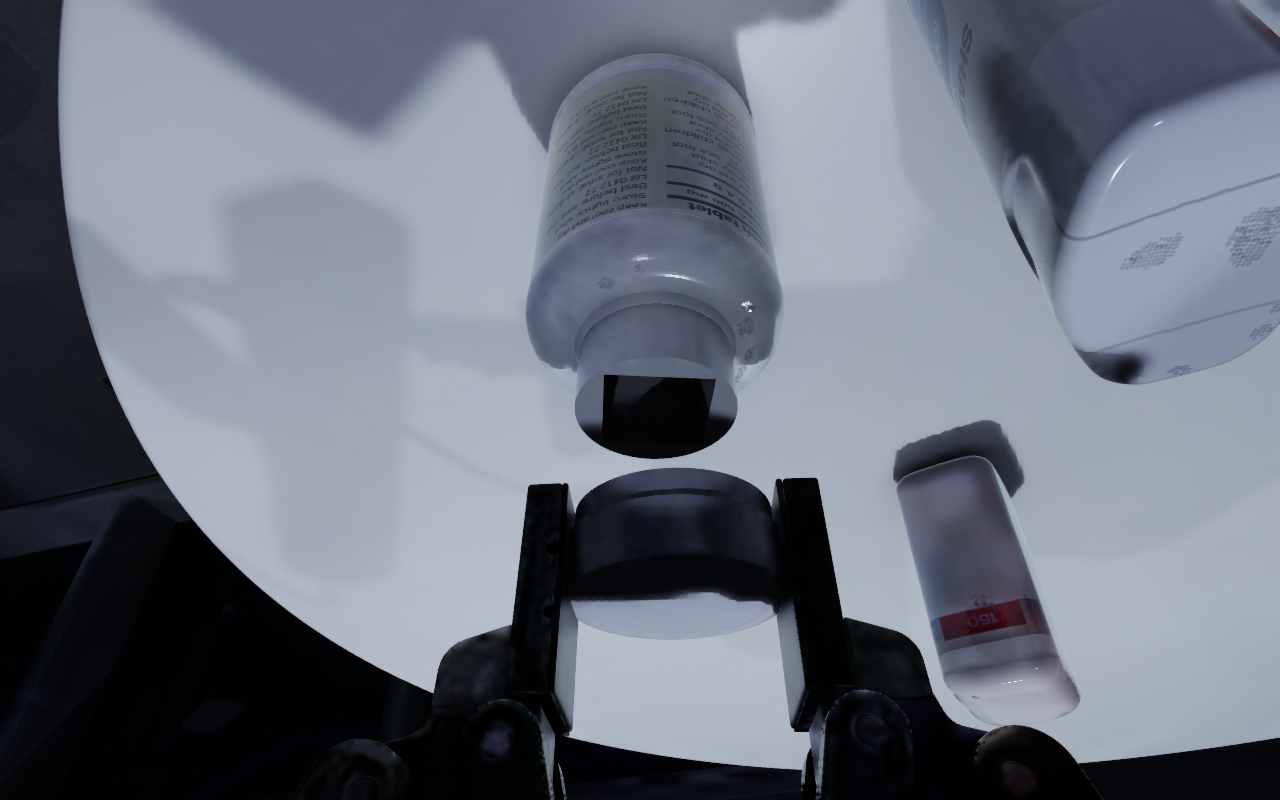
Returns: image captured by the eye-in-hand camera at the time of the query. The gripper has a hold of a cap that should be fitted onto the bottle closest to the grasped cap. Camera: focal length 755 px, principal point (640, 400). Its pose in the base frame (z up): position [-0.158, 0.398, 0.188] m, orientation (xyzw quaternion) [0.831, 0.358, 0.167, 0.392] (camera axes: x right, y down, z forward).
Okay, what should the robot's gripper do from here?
Swing the cap's rear end 3 deg toward the camera, pivoting on its leading end. Move the cap 2.8 mm left and 6.8 mm toward the camera. Then push it straight on.
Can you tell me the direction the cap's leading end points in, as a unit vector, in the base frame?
[-0.05, 0.03, -1.00]
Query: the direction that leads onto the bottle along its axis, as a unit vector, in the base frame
[0.00, 0.00, -1.00]
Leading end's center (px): (673, 518)
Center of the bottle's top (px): (656, 412)
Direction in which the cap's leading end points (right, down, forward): [-0.01, -0.81, 0.59]
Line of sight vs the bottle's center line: 51 deg
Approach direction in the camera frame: [0.00, -0.77, 0.64]
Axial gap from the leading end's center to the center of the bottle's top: 20.1 mm
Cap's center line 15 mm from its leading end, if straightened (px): (675, 592)
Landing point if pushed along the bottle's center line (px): (670, 432)
